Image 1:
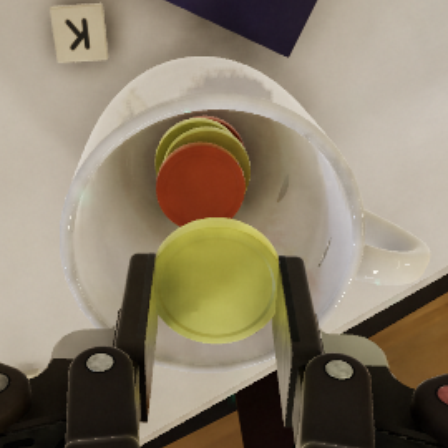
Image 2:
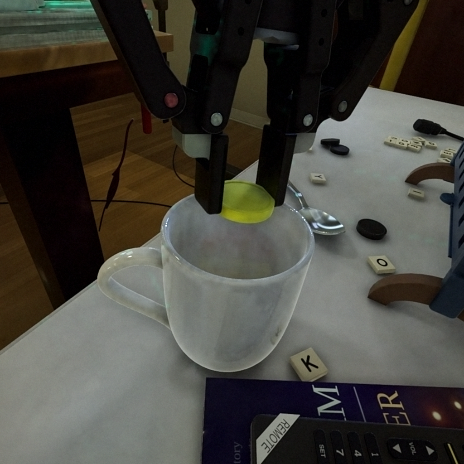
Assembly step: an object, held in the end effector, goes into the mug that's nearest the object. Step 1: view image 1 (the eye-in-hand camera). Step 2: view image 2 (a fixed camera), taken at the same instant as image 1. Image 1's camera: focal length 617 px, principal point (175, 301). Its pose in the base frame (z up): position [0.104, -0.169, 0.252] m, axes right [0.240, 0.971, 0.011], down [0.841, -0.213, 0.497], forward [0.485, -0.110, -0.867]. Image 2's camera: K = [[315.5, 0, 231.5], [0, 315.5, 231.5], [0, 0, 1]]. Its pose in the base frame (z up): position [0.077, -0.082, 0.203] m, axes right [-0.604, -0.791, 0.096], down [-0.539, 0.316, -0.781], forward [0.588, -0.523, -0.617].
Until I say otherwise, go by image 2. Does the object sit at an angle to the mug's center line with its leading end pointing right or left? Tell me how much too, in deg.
Left, 3.1°
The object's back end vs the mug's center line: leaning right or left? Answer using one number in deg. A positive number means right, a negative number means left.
3.1
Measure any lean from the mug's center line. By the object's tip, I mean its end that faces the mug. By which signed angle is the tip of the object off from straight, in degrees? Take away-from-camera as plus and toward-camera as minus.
-2.0°
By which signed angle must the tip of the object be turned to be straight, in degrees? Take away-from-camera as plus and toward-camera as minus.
+2.0°
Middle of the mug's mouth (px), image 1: (212, 251)
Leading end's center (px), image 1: (215, 277)
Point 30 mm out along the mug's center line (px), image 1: (220, 308)
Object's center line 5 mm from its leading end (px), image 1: (215, 287)
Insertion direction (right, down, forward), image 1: [-0.01, -0.50, 0.87]
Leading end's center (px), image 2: (241, 204)
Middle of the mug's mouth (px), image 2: (238, 226)
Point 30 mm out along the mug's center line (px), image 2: (245, 177)
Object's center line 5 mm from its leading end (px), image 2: (242, 196)
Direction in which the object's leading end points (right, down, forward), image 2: [-0.15, 0.79, 0.59]
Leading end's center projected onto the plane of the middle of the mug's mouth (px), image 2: (238, 226)
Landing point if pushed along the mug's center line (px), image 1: (212, 254)
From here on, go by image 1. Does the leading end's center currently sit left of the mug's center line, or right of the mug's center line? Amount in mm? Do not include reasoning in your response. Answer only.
0 mm
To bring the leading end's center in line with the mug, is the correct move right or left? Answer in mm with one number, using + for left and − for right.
0
